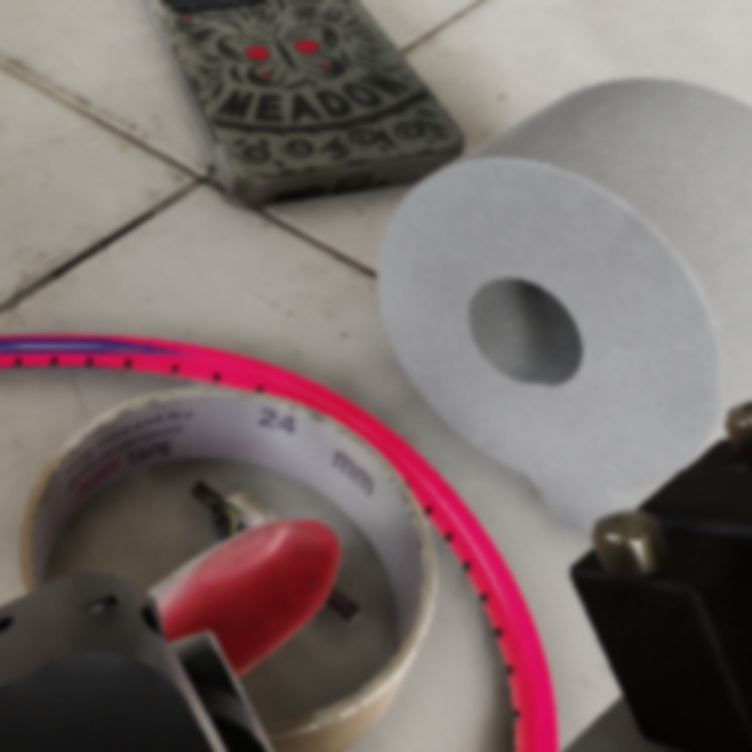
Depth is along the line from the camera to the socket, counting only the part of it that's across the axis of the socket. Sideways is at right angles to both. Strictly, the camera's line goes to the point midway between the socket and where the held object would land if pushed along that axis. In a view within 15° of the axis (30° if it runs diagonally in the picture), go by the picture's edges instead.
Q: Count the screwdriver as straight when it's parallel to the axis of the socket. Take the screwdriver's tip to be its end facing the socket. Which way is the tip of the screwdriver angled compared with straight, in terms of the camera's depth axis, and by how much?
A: Toward the camera, 3°
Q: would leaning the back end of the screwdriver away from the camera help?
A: no
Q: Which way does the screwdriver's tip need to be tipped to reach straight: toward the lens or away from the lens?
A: Away from the lens, by 3°.
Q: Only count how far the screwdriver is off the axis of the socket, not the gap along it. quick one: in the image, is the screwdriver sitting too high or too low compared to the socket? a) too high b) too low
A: b
